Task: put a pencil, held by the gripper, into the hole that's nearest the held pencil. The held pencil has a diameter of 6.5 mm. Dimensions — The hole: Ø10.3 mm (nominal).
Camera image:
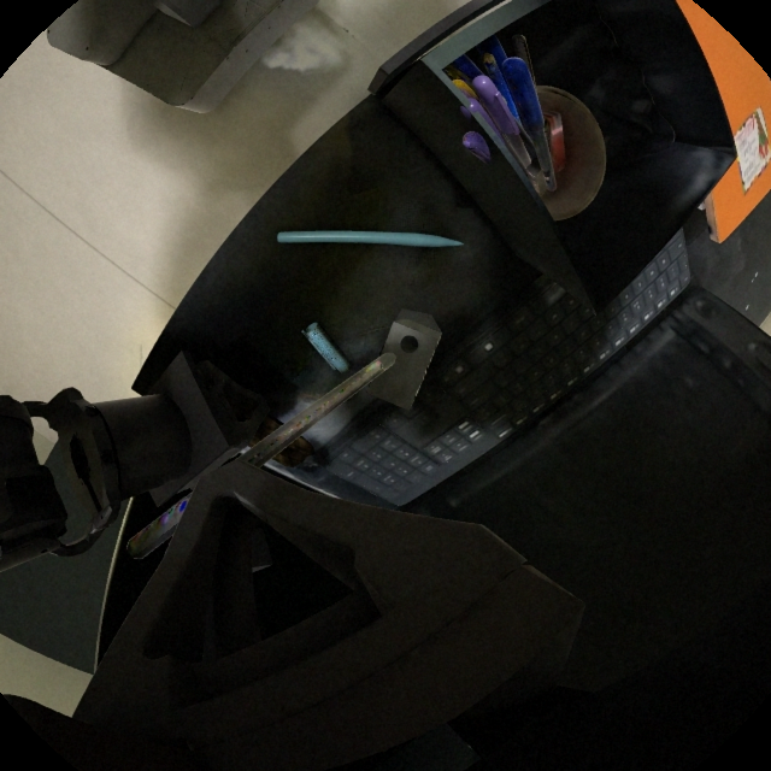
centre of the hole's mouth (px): [409, 344]
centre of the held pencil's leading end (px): [391, 356]
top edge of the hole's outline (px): [409, 335]
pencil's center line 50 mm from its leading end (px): [324, 406]
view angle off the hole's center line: 9.4°
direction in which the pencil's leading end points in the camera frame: [0.52, -0.43, 0.74]
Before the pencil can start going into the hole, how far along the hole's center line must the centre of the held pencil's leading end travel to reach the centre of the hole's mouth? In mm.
Unclear from nearly end-on: about 32 to 52 mm. A look from the side would settle it.
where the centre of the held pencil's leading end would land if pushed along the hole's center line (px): [402, 348]
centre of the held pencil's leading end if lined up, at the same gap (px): [399, 351]
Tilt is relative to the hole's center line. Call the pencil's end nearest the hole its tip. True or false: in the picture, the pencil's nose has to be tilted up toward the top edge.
False
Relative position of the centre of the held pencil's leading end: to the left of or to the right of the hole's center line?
left
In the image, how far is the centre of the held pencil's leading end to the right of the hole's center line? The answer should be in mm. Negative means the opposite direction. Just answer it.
-4
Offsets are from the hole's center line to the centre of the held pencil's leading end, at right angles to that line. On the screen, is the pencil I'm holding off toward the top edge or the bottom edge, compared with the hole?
bottom
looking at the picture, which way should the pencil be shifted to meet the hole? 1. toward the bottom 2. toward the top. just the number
2
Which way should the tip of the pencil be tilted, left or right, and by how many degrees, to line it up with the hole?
Left, 20.1 degrees
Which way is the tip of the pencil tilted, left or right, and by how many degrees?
Right, 20.1 degrees
